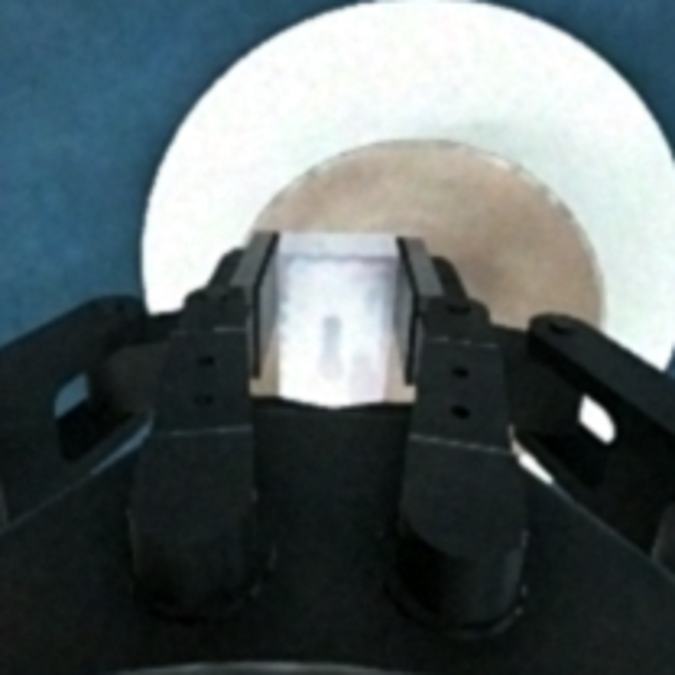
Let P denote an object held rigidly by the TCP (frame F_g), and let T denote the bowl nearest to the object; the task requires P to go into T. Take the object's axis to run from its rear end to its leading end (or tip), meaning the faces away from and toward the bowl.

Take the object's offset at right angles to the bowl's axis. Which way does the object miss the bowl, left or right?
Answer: left

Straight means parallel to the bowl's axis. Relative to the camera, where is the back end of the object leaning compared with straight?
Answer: Away from the camera

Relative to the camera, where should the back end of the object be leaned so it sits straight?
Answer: Toward the camera

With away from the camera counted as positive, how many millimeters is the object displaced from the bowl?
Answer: -11 mm
